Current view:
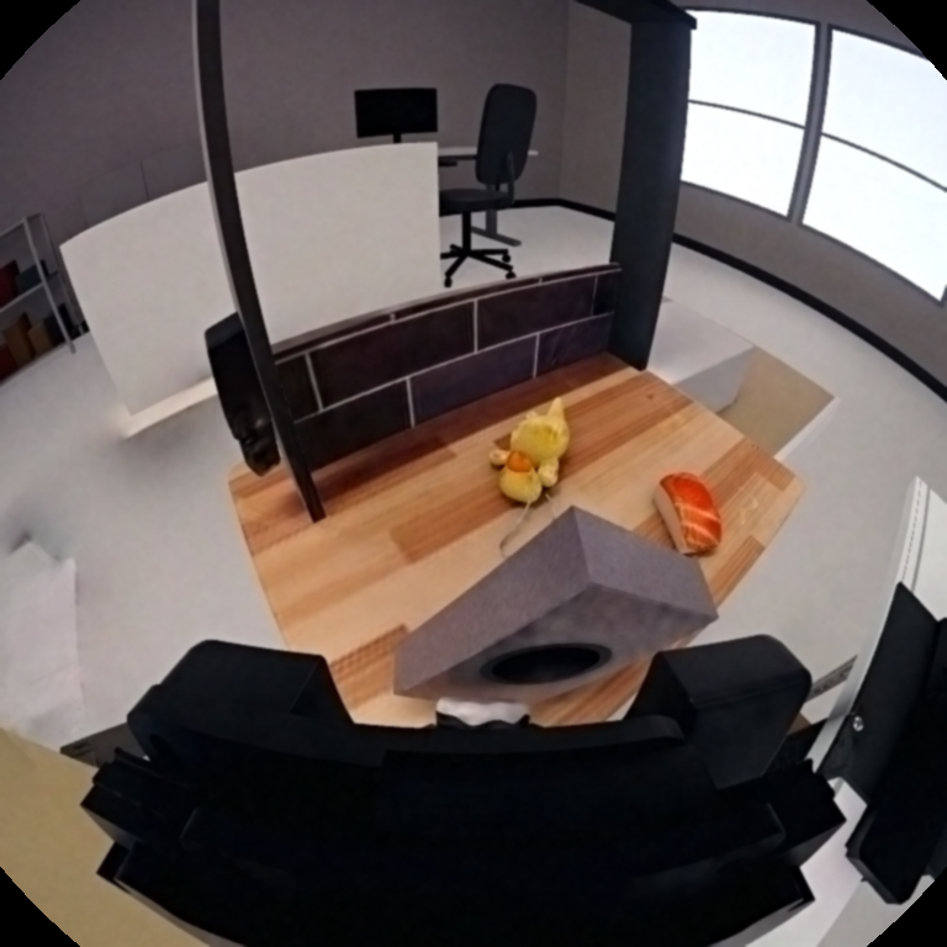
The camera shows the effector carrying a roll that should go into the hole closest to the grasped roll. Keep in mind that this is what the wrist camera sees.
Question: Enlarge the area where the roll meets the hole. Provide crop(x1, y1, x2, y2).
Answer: crop(290, 520, 640, 870)
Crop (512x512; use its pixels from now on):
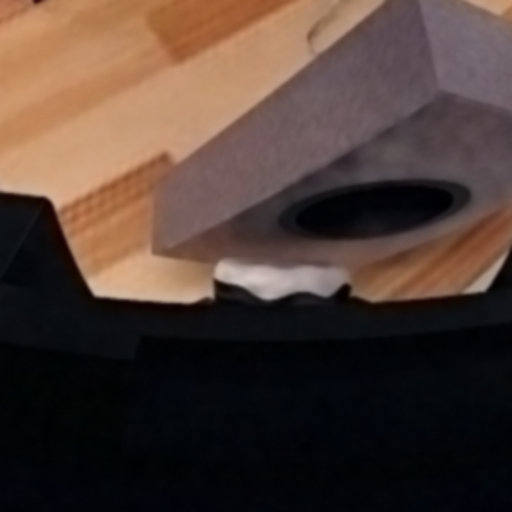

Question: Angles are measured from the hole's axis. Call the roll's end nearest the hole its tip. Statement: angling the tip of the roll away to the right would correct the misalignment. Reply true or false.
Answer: false

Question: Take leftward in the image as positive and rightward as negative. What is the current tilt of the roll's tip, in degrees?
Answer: -7°

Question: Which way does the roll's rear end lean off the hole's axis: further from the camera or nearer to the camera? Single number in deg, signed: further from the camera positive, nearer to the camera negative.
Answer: +15

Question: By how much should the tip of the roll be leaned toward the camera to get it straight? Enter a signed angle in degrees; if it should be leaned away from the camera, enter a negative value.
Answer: -15°

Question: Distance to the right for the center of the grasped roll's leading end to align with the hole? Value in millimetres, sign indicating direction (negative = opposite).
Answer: +23.4

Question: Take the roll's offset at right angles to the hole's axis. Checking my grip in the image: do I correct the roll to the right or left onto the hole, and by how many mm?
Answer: Right, 23.4 mm

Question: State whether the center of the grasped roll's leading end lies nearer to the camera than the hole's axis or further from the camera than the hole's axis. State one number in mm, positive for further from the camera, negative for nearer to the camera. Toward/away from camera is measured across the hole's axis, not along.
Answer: +11.1

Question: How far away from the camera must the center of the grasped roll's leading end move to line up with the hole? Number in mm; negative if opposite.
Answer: -11.1
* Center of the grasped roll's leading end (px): [282, 260]
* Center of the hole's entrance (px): [375, 213]
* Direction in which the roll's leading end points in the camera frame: [0.04, -0.88, 0.47]
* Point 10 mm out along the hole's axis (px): [380, 253]
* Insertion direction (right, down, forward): [-0.04, -0.72, 0.70]
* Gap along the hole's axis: 6.6 mm
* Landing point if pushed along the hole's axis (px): [280, 235]
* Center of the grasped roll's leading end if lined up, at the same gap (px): [378, 239]
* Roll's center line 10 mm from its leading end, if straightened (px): [284, 298]
